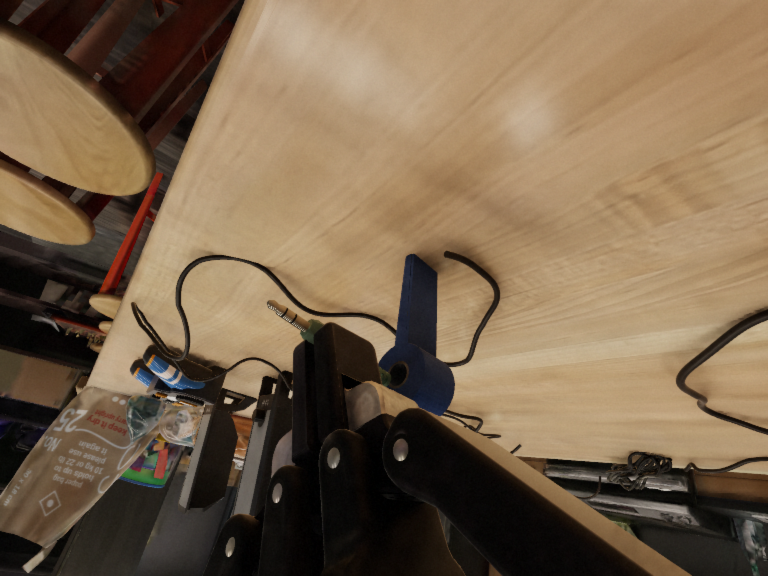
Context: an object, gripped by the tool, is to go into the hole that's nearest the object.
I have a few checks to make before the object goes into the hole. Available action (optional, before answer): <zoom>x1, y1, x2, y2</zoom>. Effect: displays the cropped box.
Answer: <zoom>340, 340, 440, 440</zoom>
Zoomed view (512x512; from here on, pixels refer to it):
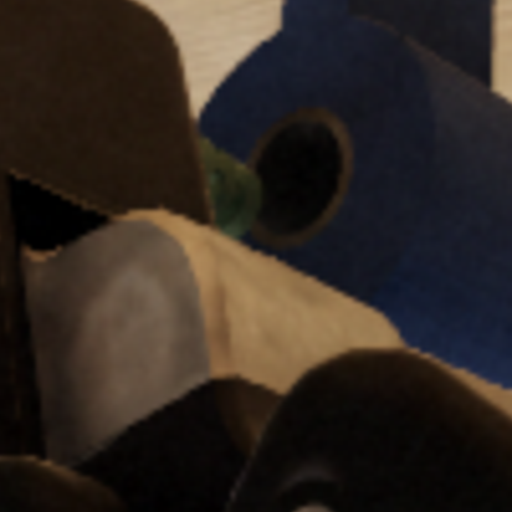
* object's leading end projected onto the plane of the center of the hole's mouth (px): (256, 220)
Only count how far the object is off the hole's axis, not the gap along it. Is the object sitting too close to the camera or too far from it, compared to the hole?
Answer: Too far
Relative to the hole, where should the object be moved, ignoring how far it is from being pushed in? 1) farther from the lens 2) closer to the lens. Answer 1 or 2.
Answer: 2
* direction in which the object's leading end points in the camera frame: [0.69, 0.57, 0.45]
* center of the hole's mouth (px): (295, 176)
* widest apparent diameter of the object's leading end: 83 px
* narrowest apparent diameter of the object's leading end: 47 px
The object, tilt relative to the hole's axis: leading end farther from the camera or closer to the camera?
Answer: closer
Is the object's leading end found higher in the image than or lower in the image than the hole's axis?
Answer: lower
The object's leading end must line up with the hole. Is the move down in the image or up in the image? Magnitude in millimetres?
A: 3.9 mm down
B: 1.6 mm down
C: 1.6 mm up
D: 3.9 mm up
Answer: D
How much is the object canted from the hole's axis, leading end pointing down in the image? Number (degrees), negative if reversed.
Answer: 6
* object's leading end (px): (234, 209)
